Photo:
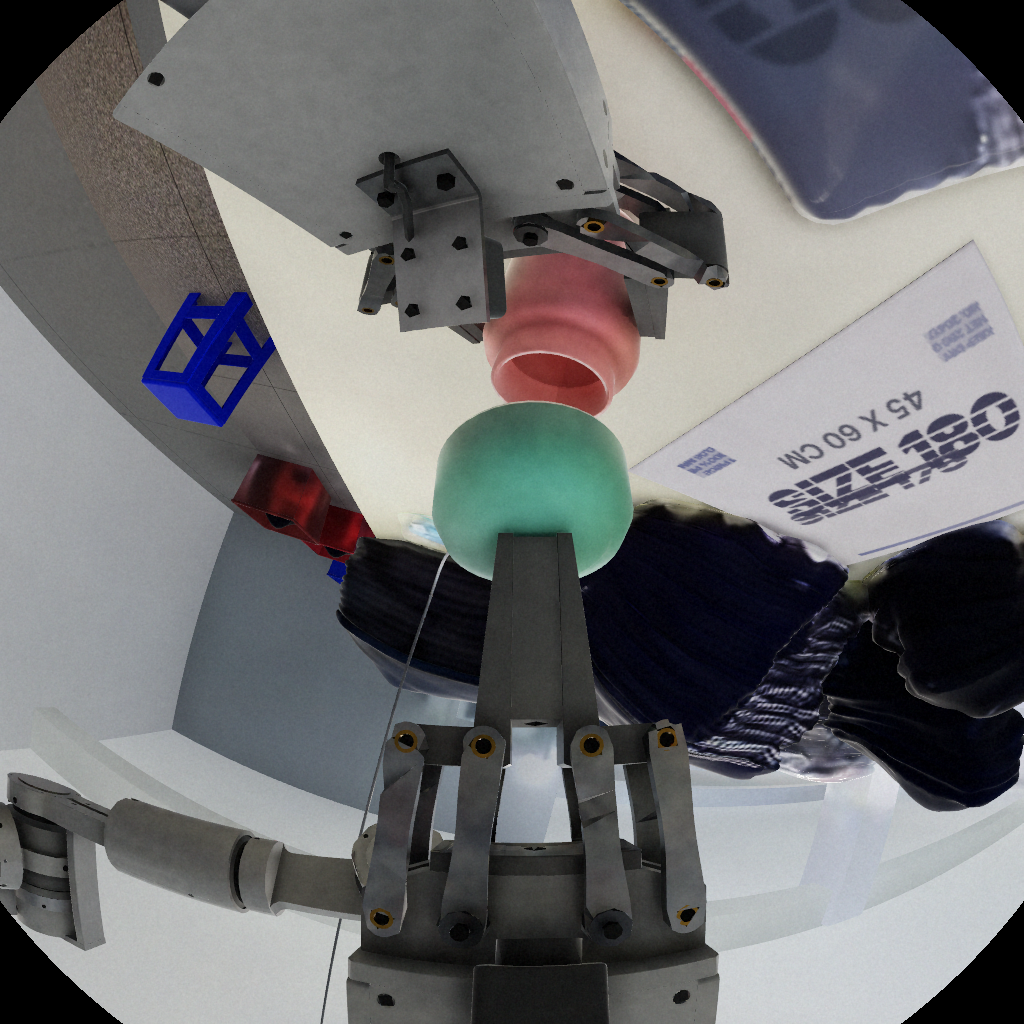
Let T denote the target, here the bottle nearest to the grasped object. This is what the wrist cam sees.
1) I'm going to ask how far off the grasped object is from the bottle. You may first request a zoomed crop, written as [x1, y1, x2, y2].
[370, 250, 690, 570]
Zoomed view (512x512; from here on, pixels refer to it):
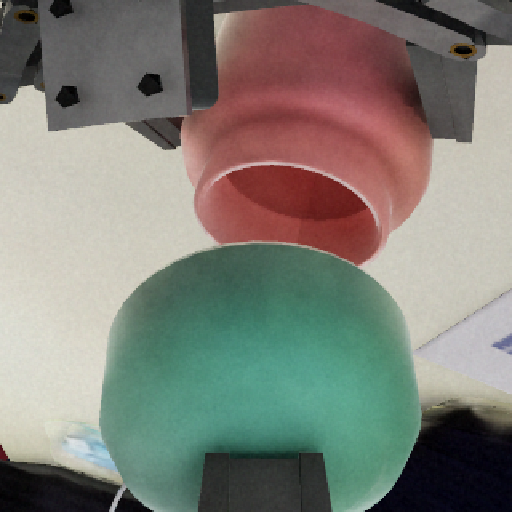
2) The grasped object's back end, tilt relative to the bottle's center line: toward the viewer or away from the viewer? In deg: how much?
19° toward
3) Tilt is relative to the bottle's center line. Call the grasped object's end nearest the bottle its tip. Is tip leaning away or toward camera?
away
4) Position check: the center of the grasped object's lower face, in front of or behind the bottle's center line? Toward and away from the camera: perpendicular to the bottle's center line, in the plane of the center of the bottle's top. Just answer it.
In front
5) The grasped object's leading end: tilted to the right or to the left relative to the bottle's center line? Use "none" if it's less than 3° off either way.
Left
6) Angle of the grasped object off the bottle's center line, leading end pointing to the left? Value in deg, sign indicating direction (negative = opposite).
10
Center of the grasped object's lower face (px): [259, 353]
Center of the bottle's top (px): [289, 224]
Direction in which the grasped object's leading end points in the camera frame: [0.02, -0.78, 0.63]
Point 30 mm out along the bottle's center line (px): [268, 311]
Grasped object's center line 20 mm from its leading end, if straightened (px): [241, 427]
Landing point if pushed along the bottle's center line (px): [293, 205]
